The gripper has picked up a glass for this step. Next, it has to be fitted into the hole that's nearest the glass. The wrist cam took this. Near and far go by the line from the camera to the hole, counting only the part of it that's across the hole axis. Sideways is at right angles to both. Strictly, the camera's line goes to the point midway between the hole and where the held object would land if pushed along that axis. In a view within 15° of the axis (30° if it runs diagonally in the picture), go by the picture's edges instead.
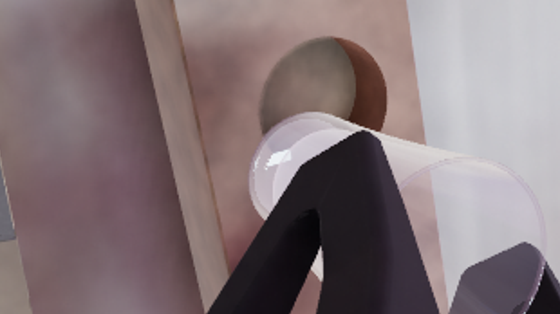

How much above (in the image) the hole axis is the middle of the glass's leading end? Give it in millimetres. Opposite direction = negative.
-13.1
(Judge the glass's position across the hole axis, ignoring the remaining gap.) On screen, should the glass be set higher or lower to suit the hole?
higher
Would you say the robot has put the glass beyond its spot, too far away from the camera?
No
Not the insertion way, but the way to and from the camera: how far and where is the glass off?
2.8 mm too close to the camera
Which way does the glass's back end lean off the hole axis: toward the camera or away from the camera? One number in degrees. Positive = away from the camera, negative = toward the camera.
+1
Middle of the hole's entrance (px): (325,106)
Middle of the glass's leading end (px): (304,171)
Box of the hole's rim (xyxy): [259, 36, 386, 174]
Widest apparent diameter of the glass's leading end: 125 px
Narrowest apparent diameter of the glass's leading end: 109 px
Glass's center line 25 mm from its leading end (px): (363,210)
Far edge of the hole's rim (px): (377,136)
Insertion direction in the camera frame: [-0.47, -0.22, 0.85]
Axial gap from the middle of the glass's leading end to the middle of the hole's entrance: 10.8 mm
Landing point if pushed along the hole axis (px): (283,157)
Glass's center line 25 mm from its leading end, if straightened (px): (363,208)
